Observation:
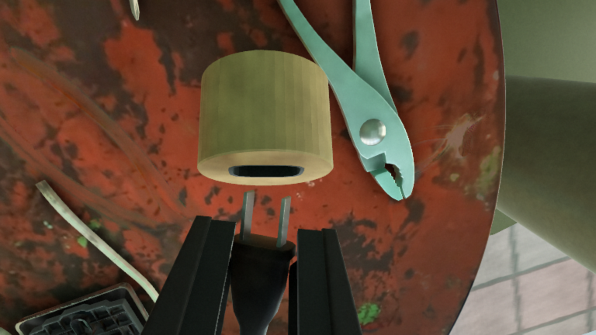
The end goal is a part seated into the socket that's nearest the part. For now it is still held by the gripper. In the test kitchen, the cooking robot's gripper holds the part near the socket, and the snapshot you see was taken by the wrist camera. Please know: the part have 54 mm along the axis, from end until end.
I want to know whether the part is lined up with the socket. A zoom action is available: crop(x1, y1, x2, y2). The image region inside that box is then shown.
crop(130, 55, 410, 335)
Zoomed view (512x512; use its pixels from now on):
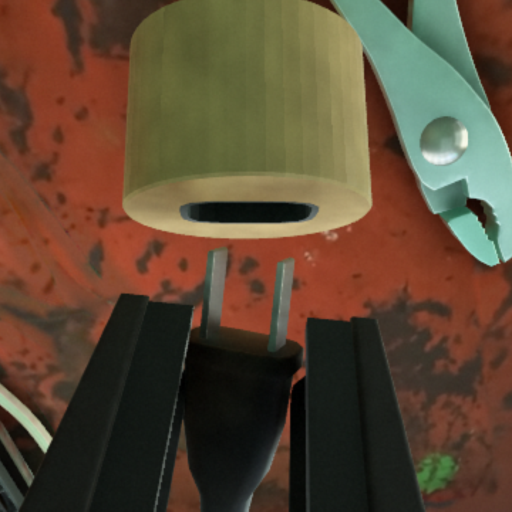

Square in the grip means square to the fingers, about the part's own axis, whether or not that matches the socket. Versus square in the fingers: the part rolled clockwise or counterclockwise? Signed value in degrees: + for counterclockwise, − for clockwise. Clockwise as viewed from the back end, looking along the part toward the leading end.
+21

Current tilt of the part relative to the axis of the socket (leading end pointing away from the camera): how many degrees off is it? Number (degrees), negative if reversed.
-20

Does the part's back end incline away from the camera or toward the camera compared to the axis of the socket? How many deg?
Away, 20°

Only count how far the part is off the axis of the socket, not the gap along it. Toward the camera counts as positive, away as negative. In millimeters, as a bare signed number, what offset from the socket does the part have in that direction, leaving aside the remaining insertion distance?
8

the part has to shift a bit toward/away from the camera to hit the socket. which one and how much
away, 8 mm

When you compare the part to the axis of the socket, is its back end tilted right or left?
Left

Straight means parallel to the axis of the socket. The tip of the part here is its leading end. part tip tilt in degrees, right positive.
6

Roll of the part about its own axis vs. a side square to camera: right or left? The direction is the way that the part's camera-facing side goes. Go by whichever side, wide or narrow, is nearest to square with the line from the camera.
Left

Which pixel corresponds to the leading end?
[251, 253]

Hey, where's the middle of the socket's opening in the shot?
[249, 213]

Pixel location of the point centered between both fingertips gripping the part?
[244, 361]

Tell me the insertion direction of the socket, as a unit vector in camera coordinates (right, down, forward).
[-0.03, -0.96, 0.26]

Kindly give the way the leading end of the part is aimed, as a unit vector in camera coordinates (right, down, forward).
[0.11, -0.99, -0.07]

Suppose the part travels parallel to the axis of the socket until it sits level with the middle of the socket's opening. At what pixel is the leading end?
[251, 202]
